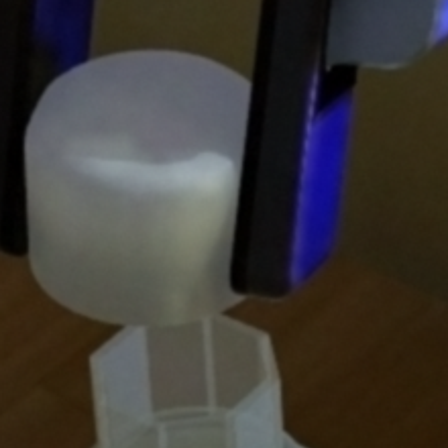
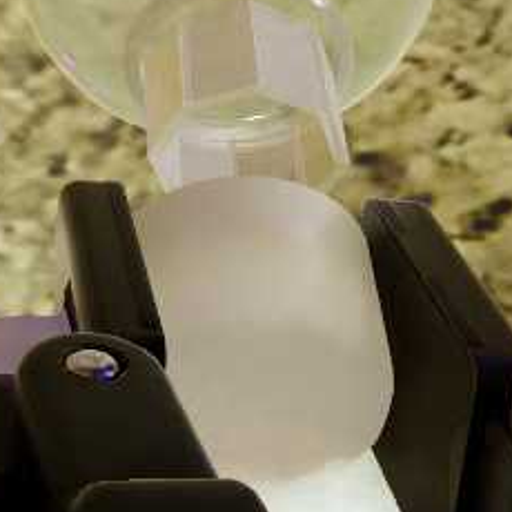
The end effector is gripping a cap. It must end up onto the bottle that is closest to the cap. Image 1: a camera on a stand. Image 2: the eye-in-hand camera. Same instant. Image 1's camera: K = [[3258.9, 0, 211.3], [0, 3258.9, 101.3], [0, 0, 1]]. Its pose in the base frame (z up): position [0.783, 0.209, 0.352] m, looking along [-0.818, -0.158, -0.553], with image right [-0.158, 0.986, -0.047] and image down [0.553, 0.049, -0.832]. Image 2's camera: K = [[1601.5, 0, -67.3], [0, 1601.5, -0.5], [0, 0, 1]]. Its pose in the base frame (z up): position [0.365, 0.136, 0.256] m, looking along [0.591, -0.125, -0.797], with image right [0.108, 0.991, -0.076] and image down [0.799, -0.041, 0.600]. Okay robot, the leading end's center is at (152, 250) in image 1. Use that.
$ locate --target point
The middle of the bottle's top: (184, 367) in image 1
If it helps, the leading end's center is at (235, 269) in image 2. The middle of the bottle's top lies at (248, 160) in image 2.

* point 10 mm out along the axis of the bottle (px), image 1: (179, 298)
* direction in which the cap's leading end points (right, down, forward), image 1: [0.02, 0.82, 0.57]
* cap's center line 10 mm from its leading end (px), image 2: (245, 342)
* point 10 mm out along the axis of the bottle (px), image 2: (256, 222)
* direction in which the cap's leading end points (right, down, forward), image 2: [0.05, -0.61, 0.79]
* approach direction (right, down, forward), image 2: [0.08, -0.60, 0.80]
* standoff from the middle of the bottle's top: 16.7 mm
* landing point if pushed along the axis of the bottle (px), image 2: (224, 162)
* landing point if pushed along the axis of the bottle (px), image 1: (161, 367)
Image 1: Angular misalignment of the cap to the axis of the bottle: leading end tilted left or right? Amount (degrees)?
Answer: 1° left
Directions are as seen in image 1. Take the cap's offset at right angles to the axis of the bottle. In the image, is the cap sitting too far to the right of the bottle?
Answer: No
